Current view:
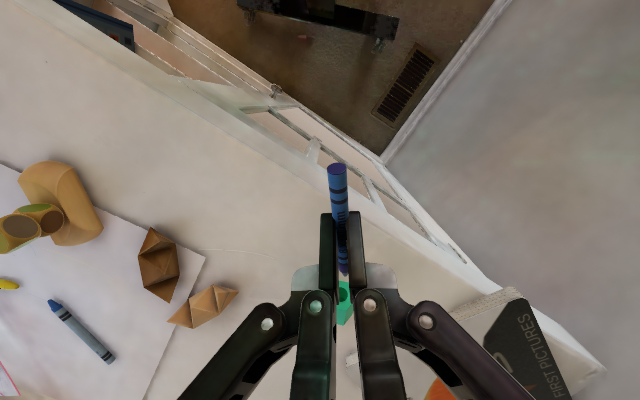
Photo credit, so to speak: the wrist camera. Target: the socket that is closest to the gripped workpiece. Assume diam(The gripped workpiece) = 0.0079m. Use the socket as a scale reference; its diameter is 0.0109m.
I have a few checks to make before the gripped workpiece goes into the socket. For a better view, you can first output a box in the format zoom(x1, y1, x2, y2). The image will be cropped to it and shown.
zoom(310, 230, 410, 330)
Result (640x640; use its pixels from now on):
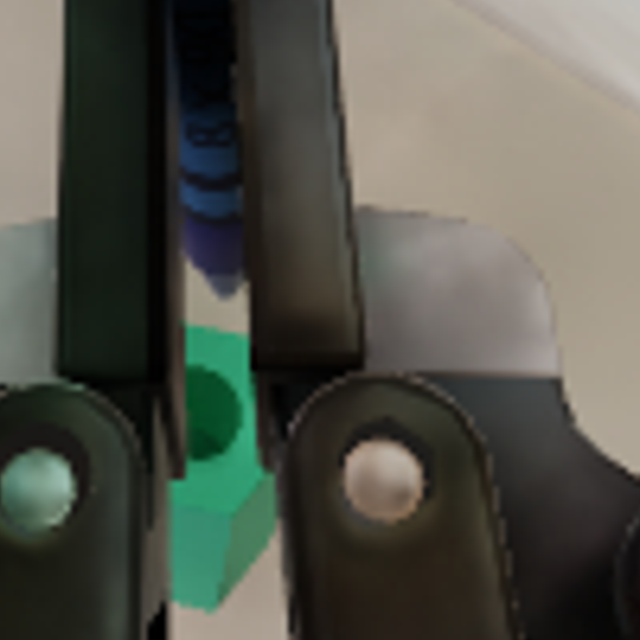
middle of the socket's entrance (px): [195, 412]
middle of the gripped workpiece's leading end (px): [226, 288]
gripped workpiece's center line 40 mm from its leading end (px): [206, 47]
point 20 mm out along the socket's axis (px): [202, 349]
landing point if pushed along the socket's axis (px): [210, 411]
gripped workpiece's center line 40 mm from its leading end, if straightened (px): [252, 91]

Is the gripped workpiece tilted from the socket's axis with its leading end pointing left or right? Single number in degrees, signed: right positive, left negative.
6

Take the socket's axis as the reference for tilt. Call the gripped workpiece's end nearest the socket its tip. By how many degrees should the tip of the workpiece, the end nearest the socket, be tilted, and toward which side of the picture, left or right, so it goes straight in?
6° to the left

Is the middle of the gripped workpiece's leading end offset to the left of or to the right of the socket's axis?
right

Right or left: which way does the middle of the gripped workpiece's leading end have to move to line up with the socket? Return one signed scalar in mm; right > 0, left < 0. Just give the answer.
-2

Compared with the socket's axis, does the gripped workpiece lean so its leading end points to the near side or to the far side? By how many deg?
near side, 5°

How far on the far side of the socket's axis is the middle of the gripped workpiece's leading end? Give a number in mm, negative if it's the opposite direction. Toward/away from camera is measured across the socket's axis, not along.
0
